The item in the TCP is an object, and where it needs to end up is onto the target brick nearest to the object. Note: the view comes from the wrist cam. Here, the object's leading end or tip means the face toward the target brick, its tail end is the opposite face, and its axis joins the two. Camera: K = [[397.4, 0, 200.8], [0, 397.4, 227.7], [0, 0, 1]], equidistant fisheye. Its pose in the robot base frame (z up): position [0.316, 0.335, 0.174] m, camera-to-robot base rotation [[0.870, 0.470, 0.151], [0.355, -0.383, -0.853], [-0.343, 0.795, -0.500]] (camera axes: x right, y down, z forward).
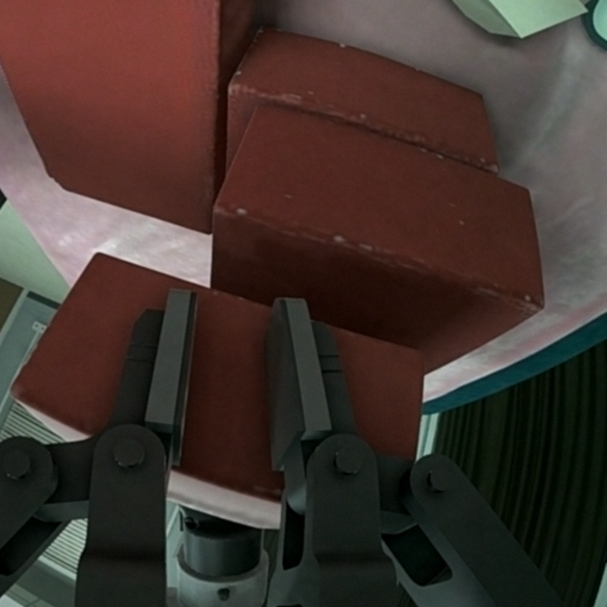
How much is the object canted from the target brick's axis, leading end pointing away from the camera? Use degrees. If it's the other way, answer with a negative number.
9.9
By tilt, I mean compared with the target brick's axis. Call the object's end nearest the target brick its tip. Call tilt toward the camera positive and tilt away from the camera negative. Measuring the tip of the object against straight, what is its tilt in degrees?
-9.9°
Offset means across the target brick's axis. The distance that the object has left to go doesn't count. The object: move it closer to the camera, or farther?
Closer
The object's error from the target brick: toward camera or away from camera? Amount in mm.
Away from camera, 7.6 mm.
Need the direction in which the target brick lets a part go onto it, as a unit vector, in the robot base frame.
[0.00, 0.00, -1.00]
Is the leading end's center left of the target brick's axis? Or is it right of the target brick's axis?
left
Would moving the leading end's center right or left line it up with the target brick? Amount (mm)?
34.6 mm right
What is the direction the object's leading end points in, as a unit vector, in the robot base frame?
[0.06, -0.16, -0.98]
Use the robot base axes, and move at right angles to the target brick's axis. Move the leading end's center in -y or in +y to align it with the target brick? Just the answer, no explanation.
+y
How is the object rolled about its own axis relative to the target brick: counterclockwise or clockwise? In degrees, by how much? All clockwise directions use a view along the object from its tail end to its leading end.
0.2° counterclockwise
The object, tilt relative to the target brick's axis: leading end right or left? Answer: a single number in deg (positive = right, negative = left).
-1.4
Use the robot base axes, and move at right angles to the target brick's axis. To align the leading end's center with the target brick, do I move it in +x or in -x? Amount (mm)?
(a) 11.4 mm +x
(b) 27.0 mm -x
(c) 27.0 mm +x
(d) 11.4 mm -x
c
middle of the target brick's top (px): (308, 362)
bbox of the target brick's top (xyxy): [198, 204, 548, 413]
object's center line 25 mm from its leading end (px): (213, 453)
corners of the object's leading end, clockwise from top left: (93, 247), (436, 347), (279, 468), (150, 426)
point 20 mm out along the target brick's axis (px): (299, 395)
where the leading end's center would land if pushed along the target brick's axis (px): (249, 349)
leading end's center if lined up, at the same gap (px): (289, 428)
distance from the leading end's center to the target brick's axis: 35.5 mm
